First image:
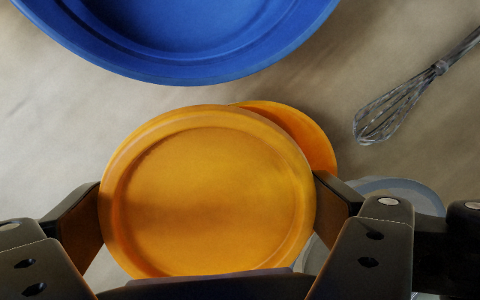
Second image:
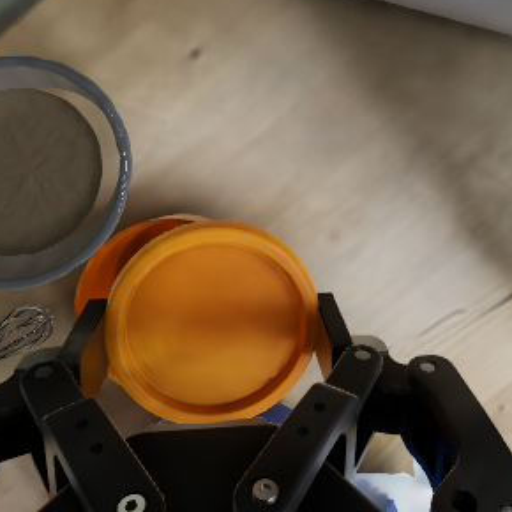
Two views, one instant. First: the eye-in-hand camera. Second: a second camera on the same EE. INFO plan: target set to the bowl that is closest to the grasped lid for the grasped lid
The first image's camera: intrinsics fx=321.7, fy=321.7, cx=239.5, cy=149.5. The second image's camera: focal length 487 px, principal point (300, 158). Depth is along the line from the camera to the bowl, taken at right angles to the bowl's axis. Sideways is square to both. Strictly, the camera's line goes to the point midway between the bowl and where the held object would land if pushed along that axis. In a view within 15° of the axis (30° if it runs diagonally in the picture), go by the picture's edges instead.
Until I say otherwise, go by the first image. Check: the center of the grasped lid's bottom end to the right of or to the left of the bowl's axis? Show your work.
Leading end at (210, 207), bowl at (252, 190)
Gap along the axis ≈ 9.9 mm
Pushed straight on, it lands at (207, 196)
Its miss has a component of 43.3 px to the left
Scale that way ≈ 2.47 px/mm
Offset = 43.3 / 2.47 = 17.5 mm
Answer: Left
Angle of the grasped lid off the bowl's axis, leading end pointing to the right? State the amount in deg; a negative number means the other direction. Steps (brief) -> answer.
Leading end at (210, 207)
10 mm back along its center line: (210, 222)
If it were straight, that would be at (213, 221)
The difference has a component of 3.0 px to the left
At about 2.95 px/mm, that's 3.0 / 2.95 = 1.0 mm
Its back end leans asin(1.0 / 10) = 6° that way, so its leading end points to the right
Answer: 6
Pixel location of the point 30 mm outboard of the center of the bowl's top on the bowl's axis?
(274, 230)
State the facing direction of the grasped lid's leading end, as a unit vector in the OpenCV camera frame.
[-0.10, -0.33, 0.94]
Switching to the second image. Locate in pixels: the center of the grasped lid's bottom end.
(215, 321)
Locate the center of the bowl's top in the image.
(171, 310)
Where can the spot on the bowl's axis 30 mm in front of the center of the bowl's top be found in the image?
(151, 349)
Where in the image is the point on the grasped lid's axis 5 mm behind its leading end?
(215, 327)
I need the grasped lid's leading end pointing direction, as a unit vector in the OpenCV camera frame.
[-0.14, -0.11, 0.98]
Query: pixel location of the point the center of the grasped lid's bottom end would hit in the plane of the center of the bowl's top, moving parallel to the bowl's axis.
(218, 310)
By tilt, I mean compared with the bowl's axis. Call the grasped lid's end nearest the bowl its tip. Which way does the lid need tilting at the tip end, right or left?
Right
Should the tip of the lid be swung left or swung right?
It should be swung right.
